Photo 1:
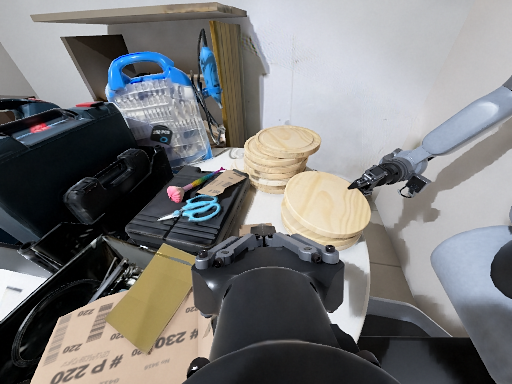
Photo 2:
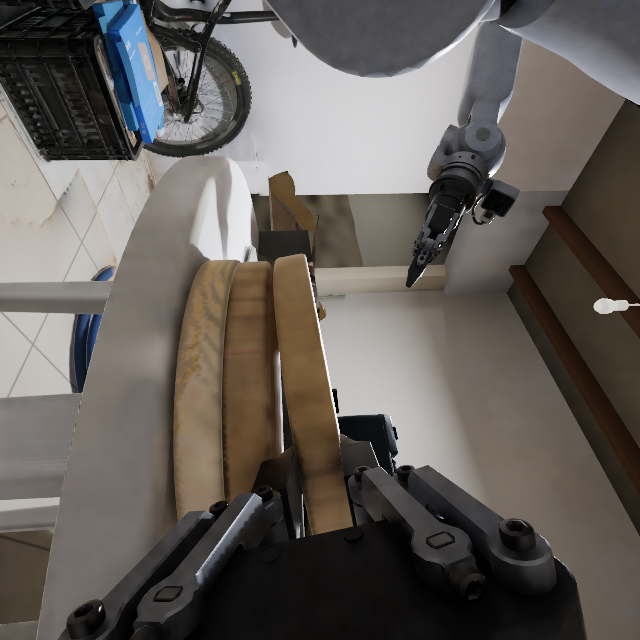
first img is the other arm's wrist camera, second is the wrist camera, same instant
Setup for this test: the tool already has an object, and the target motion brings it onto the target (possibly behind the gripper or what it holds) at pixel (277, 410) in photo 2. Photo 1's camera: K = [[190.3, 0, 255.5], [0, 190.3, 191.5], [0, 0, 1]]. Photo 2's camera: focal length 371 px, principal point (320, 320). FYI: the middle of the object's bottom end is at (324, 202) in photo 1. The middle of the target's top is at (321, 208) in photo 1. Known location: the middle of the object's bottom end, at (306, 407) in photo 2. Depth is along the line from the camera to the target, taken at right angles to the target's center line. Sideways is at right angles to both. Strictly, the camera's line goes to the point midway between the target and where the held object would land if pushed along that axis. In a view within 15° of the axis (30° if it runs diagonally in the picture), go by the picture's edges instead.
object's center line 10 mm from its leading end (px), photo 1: (325, 199)
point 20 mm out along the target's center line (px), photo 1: (322, 202)
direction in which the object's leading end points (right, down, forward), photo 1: [-0.11, 0.70, 0.70]
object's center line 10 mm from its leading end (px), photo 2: (320, 404)
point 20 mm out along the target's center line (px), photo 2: (306, 409)
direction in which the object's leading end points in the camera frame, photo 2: [-0.98, 0.19, 0.00]
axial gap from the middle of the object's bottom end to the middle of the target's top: 20 mm
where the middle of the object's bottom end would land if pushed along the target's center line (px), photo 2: (277, 409)
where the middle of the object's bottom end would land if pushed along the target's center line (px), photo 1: (322, 208)

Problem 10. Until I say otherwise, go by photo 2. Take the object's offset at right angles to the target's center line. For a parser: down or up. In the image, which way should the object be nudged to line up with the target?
down

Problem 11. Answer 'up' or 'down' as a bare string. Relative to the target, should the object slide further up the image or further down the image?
down

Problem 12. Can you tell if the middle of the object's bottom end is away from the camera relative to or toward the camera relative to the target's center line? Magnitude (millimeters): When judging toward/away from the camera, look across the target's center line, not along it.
Unclear from this view: probably between 13 mm toward and 1 mm toward. I'd look again from closer, or from another side.

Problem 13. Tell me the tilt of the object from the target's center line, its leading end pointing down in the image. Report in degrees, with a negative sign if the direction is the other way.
7

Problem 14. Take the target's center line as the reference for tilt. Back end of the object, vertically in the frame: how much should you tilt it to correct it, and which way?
7°, down

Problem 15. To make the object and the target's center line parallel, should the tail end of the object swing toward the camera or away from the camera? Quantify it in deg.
6 degrees away

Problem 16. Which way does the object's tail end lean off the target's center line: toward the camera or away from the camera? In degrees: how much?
6 degrees toward

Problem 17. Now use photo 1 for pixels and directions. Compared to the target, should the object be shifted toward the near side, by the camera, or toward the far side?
Toward the near side, 2 mm.

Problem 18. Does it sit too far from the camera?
Yes.

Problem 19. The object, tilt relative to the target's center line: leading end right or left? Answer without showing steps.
left

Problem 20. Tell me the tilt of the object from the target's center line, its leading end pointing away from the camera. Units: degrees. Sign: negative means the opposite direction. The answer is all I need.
1

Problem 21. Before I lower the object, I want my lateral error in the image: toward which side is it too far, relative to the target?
The right.

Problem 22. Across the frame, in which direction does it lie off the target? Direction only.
right
